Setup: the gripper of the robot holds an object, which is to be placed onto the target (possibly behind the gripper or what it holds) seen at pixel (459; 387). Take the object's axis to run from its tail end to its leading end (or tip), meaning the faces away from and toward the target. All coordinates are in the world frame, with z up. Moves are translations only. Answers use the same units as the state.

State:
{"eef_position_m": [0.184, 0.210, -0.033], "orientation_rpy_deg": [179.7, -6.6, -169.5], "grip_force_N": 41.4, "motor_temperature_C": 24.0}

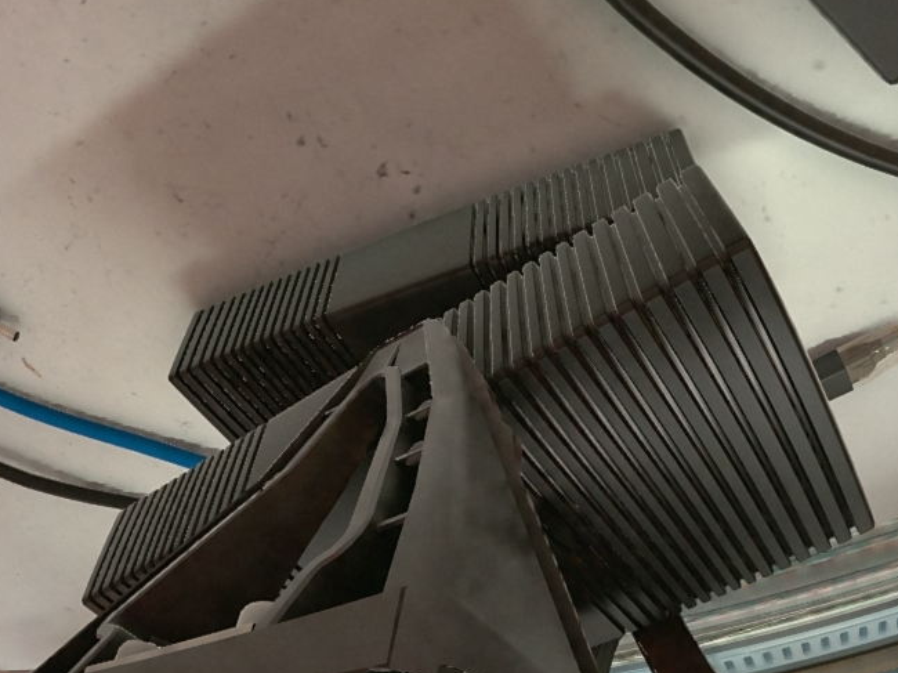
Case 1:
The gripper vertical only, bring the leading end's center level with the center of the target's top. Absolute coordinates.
[0.184, 0.210, -0.071]

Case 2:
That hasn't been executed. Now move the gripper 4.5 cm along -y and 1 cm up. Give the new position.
[0.184, 0.165, -0.023]

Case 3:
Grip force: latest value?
41.4 N
